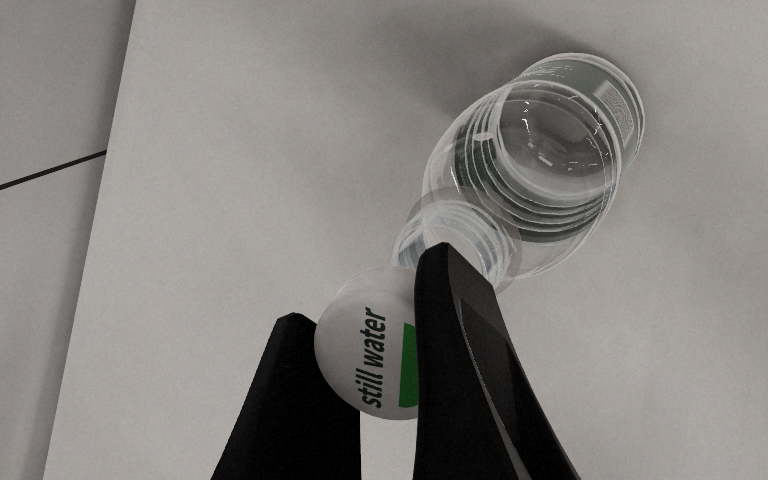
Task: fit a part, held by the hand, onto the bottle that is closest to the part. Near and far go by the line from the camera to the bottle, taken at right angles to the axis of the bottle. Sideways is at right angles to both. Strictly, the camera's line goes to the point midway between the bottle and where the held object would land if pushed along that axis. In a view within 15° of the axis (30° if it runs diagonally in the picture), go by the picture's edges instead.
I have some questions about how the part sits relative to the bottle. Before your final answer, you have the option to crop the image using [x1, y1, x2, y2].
[290, 160, 560, 430]
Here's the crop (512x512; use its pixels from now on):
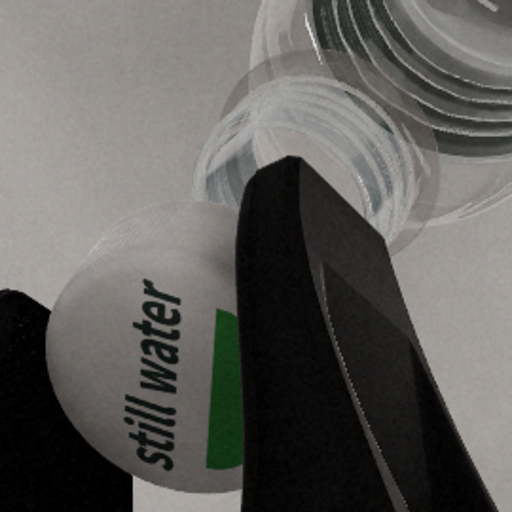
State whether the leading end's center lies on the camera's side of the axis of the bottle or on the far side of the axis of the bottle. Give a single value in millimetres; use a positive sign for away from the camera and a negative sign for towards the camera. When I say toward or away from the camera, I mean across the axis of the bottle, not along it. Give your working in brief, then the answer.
Leading end at (207,322), bottle at (279,211)
Gap along the axis ≈ 22.3 mm
Pushed straight on, it lands at (276,243)
Its miss has a component of 26.2 px away from the camera
Scale that way ≈ 6.61 px/mm
Offset = 26.2 / 6.61 = 4.0 mm
Answer: +4.0
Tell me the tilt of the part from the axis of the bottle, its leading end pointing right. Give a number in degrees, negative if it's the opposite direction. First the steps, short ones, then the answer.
Leading end at (207,322)
10 mm back along its center line: (179,369)
If it were straight, that would be at (170,365)
The difference has a component of 9.9 px right
At about 9.28 px/mm, that's 9.9 / 9.28 = 1.1 mm
Its tail end leans asin(1.1 / 10) = 6° that way, so its leading end points left
Answer: -6
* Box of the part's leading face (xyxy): [80, 199, 341, 438]
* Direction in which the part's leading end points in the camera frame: [0.32, -0.40, 0.86]
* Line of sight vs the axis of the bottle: 32°
